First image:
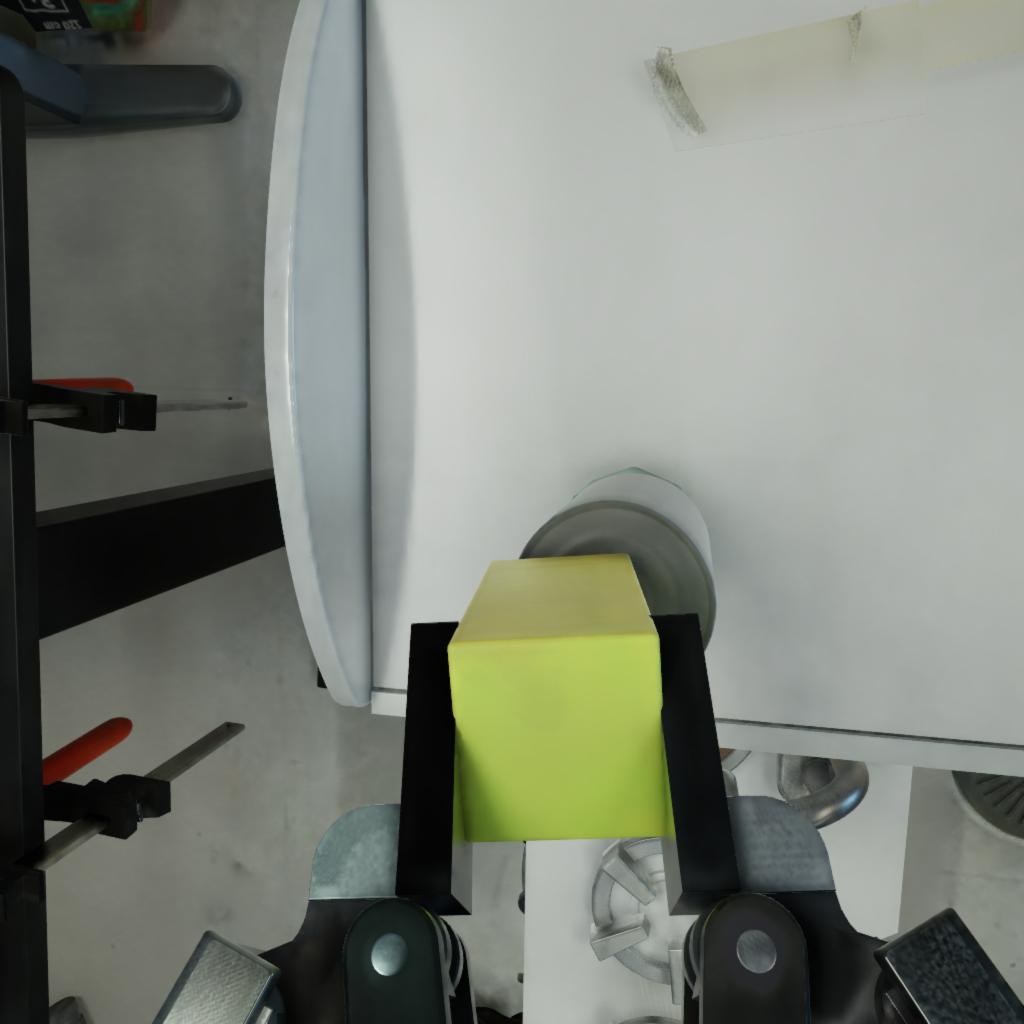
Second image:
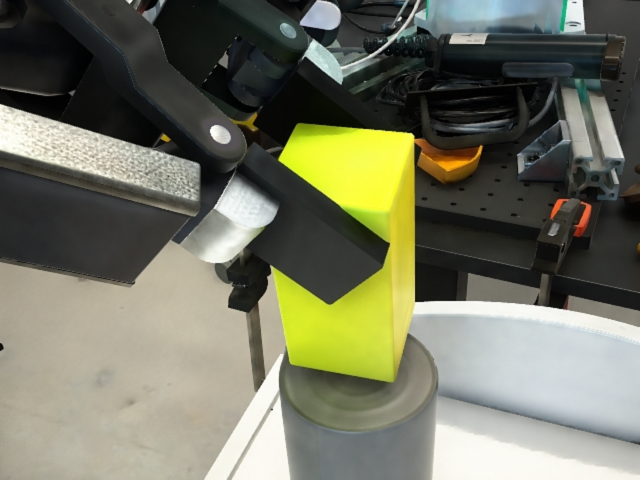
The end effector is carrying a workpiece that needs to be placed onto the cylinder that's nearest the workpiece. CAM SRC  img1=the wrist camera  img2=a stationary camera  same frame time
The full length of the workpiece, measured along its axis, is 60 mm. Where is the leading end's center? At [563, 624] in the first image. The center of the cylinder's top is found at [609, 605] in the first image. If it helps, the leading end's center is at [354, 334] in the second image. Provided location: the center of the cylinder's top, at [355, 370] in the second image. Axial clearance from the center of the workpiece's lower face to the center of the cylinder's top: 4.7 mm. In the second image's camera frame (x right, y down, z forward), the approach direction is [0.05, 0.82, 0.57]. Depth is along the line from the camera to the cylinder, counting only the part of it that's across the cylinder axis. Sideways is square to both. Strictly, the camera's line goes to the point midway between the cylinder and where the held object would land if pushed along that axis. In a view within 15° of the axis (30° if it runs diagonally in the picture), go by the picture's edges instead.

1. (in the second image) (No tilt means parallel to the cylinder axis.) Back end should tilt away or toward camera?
away
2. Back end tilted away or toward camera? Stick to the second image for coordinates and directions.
toward
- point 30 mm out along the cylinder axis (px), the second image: [353, 284]
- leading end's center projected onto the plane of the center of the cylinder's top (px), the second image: [354, 346]
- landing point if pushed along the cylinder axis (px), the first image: [566, 618]
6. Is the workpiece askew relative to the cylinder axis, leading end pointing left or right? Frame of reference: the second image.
right
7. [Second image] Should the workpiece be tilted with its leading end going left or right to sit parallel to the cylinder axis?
left
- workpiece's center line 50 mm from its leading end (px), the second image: [342, 197]
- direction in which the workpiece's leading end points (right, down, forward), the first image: [0.07, -0.13, 0.99]
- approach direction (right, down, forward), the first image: [0.21, -0.14, 0.97]
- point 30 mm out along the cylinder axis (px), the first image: [592, 648]
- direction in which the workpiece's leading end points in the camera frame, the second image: [0.09, 0.73, 0.68]
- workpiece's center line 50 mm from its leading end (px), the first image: [559, 714]
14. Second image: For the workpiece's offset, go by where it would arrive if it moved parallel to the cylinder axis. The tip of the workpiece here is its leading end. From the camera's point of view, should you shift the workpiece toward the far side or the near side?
The near side
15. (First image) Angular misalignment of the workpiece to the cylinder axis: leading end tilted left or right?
left
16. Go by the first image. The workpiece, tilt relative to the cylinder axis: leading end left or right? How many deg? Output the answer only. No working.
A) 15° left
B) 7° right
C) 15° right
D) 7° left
D
